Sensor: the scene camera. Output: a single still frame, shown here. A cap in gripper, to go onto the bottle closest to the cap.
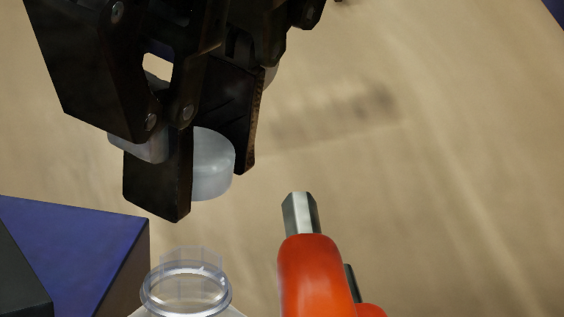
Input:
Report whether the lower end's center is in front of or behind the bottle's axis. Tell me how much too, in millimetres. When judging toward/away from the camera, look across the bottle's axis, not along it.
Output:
0 mm
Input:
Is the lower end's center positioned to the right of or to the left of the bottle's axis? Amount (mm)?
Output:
0 mm
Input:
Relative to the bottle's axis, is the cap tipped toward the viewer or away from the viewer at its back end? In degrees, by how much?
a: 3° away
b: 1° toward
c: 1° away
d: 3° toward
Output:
d
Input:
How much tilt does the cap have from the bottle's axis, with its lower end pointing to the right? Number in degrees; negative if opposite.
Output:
-3
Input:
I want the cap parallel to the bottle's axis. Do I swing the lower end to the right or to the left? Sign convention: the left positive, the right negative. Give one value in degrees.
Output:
-3
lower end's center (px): (190, 176)
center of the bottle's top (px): (191, 263)
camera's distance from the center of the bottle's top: 64.6 cm
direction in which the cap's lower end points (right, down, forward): [-0.07, 0.83, 0.56]
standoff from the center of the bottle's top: 33 mm
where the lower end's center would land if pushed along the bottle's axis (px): (190, 263)
